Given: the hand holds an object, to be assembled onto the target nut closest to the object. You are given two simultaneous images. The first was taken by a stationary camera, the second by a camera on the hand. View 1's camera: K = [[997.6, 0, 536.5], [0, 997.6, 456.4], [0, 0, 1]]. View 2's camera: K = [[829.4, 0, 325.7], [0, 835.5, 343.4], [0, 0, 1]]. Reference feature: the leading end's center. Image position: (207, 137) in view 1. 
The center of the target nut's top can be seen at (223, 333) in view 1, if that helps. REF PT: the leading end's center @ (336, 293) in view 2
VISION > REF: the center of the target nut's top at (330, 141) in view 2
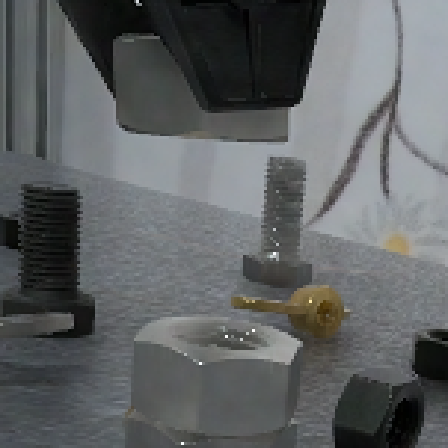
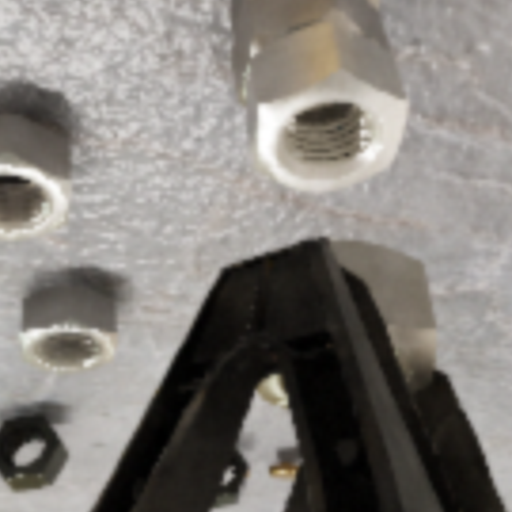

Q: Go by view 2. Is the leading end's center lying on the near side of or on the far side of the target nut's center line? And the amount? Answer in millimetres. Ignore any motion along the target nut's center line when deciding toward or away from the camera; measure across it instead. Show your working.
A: View 2: leading end at (336, 293), target nut at (330, 141)
View 1: leading end at (207, 137), target nut at (223, 333)
Let g be the gap along the axis, d the offset away from view 2's camera, and s the offset to the right in view 2
s ≈ -4.1 mm
In view 2 it looks 19.7 mm out along the axis: 0.73 g + 0.69 d + 0.01 s = 19.7
In view 1 it looks 28.8 mm out along the axis: 0.97 g - 0.24 d + 0.02 s = 28.8
Solving: g = 29.2 mm, d = -2.3 mm
=> Near side, 2.3 mm
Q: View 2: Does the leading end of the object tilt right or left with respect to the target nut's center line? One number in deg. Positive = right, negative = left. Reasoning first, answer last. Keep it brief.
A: Leading end at (336, 293)
10 mm back along its center line: (343, 355)
If it were straight, that would be at (349, 355)
The difference has a component of 6.3 px left
At about 7.62 px/mm, that's 6.3 / 7.62 = 0.8 mm
Its back end leans asin(0.8 / 10) = 5° that way, so its leading end points right
=> +5
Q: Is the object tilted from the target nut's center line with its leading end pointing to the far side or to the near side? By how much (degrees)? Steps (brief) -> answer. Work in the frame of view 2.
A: If it were straight, the object would be seen about 56° from end-on
It's seen about 55° from end-on
Its back end leans 56 - 55 = 1° to the near side, so its leading end points to the far side
=> Far side, 1°
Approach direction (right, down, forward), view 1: [-0.17, 0.93, 0.31]
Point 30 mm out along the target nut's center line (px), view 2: (368, 299)
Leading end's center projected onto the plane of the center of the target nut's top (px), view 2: (302, 138)
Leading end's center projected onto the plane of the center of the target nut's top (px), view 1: (195, 328)
